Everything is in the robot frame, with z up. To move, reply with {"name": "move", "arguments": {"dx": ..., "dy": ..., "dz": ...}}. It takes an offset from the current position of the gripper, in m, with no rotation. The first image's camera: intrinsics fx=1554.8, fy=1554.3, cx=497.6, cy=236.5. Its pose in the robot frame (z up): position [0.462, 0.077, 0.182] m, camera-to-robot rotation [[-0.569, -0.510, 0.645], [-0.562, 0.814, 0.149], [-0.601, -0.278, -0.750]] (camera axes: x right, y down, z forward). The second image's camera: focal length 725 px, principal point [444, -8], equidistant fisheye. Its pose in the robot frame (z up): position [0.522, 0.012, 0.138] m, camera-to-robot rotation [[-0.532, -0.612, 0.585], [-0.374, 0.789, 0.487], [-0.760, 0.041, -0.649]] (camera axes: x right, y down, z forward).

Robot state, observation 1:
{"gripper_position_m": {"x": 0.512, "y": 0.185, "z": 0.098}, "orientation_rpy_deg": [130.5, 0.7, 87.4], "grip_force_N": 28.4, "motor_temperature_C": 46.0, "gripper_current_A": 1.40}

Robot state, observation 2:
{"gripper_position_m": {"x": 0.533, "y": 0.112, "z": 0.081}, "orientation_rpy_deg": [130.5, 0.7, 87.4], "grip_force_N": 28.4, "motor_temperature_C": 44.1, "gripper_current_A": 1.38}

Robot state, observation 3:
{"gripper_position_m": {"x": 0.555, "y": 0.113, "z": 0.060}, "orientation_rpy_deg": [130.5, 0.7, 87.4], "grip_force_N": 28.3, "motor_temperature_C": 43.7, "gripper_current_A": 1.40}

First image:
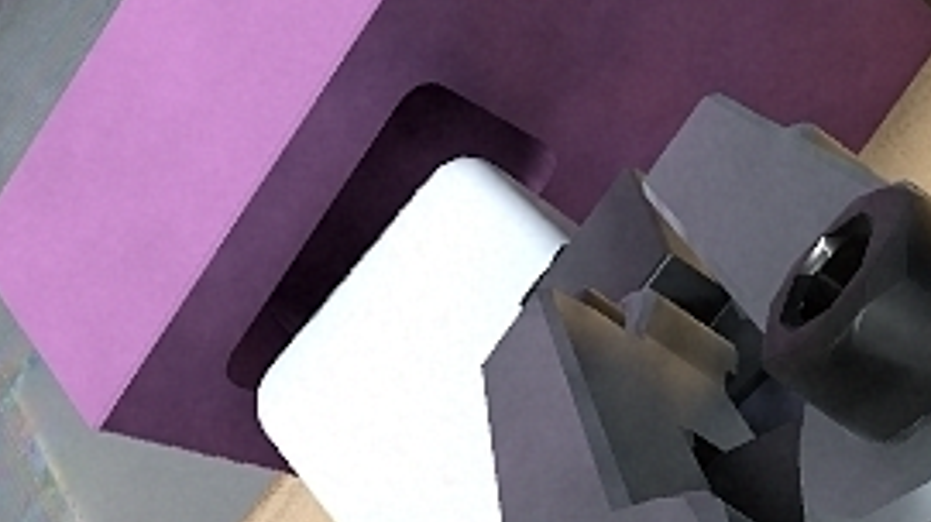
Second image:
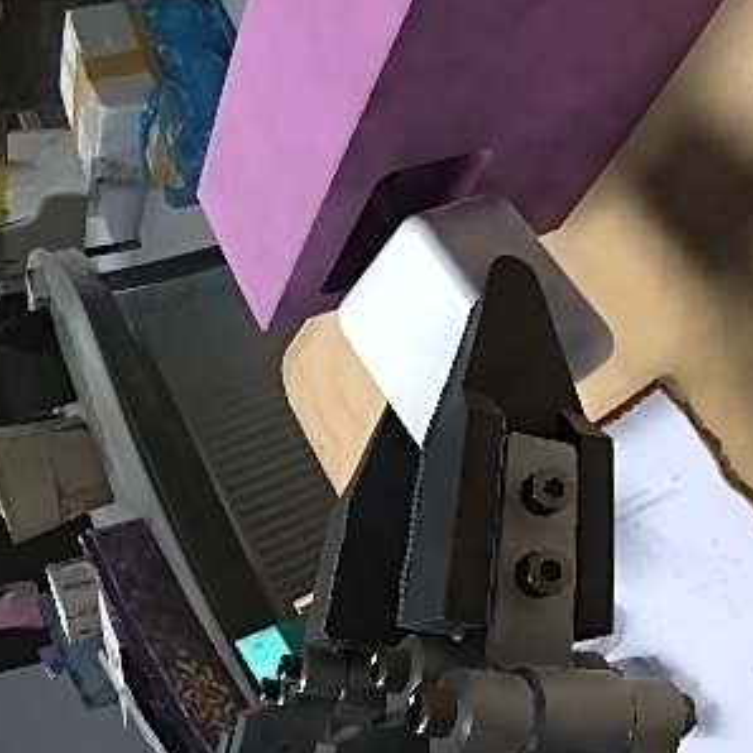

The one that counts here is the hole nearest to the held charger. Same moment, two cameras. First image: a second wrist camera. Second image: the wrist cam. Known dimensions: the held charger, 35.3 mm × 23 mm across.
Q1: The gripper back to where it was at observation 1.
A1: {"name": "move", "arguments": {"dx": -0.043, "dy": 0.072, "dz": 0.038}}
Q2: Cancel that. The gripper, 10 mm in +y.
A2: {"name": "move", "arguments": {"dx": 0.000, "dy": 0.010, "dz": 0.000}}
